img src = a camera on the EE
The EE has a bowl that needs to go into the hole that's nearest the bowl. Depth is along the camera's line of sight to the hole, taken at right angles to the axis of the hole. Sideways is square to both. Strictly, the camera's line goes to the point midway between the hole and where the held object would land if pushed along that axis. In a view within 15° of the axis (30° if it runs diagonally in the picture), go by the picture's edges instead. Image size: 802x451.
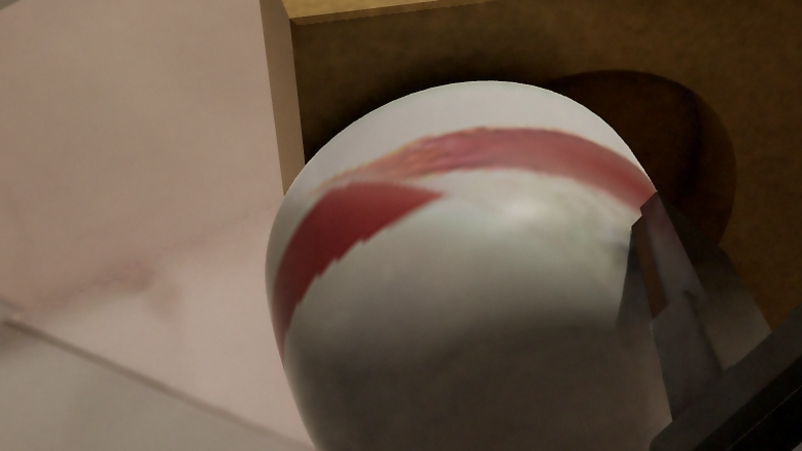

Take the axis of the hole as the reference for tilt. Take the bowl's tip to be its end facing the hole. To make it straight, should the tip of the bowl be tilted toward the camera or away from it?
The tip should be tilted 3.0° toward the camera.
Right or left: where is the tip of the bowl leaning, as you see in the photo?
right
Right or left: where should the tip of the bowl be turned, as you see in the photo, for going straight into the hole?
left
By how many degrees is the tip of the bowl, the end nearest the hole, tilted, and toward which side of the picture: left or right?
2.0° to the right
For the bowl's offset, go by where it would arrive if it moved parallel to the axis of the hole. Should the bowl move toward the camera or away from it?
away
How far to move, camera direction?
17.9 mm away from the camera.
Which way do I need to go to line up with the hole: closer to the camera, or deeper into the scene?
Deeper into the scene.
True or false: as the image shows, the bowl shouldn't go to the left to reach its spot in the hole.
True
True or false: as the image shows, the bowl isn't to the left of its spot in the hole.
False
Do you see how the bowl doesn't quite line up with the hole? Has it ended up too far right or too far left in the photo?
It's ended up too far left.
